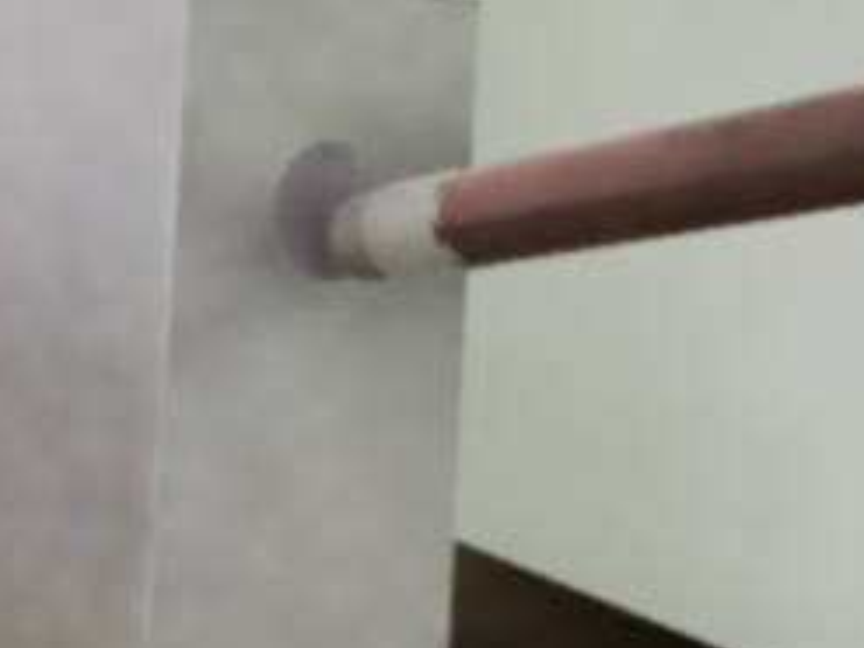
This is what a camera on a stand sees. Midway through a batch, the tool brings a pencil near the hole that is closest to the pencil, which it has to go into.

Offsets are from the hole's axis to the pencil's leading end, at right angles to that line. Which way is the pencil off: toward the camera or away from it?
Toward the camera, 1.2 mm.
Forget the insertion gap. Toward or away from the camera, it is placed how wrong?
Too much toward the camera
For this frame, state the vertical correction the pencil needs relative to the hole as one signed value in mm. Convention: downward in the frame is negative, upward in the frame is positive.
+2.4 mm
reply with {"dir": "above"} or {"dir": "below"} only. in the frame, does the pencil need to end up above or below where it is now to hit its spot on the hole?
{"dir": "above"}
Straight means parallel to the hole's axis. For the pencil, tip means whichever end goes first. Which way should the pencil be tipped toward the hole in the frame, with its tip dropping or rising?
rising
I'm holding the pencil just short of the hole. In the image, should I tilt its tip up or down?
Up
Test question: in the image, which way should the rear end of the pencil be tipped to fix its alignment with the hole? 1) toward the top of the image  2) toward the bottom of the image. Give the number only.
2
